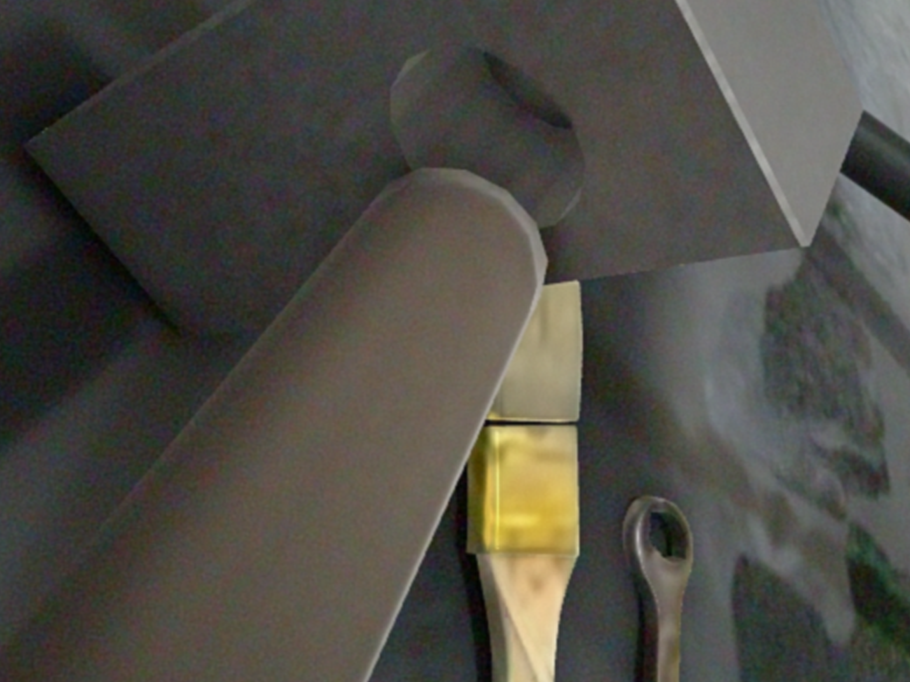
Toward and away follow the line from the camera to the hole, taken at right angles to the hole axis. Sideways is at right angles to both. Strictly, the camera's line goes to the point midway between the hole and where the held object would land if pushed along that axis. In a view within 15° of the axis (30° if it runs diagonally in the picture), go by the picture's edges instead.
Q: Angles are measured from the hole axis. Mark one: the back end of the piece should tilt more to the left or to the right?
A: left
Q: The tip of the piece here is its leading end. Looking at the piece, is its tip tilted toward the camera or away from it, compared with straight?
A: away
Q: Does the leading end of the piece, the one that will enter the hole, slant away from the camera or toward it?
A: away
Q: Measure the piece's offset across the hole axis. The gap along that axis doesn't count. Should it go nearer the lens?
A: Yes
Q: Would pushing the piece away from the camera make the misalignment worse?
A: Yes
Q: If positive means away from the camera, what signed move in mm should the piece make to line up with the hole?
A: -16.0 mm
